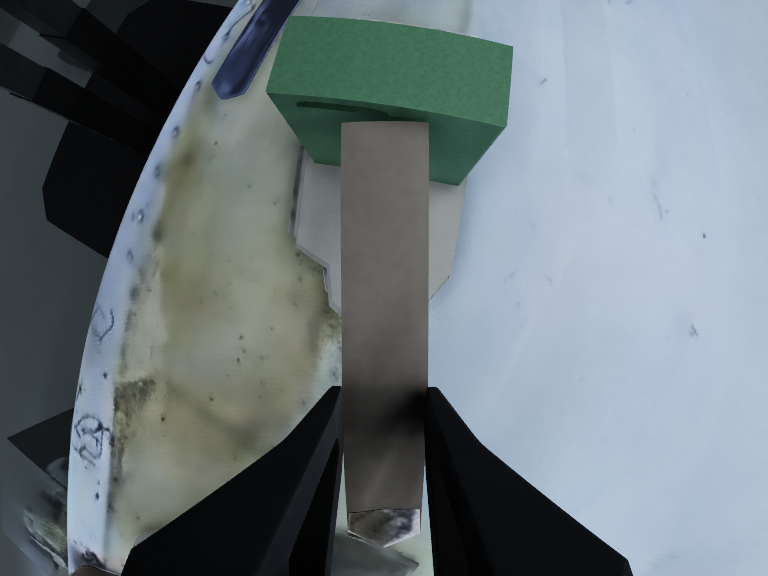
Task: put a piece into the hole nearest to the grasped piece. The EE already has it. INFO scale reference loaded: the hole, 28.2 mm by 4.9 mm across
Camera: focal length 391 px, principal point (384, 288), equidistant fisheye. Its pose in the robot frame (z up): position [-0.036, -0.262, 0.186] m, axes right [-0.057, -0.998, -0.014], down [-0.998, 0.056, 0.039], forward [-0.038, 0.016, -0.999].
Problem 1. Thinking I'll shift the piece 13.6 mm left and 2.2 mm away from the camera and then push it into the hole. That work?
No. Tilt the piece's back end 10° left, pivoting on its leading end. Then make that move, and guide it straight in.
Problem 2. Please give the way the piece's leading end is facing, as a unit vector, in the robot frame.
[1.00, -0.06, 0.02]
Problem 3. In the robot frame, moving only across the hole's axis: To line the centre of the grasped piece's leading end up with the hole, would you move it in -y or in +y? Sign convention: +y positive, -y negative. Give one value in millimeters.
13.5
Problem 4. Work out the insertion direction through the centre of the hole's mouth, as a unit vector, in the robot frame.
[0.97, -0.22, 0.00]
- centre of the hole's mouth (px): (340, 107)
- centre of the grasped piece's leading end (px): (385, 122)
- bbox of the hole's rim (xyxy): [294, 101, 387, 116]
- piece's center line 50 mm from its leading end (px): (384, 295)
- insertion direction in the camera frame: [0.17, -0.98, -0.04]
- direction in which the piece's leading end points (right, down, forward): [0.00, -1.00, -0.06]
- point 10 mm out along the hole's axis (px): (333, 138)
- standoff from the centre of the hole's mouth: 2.9 mm
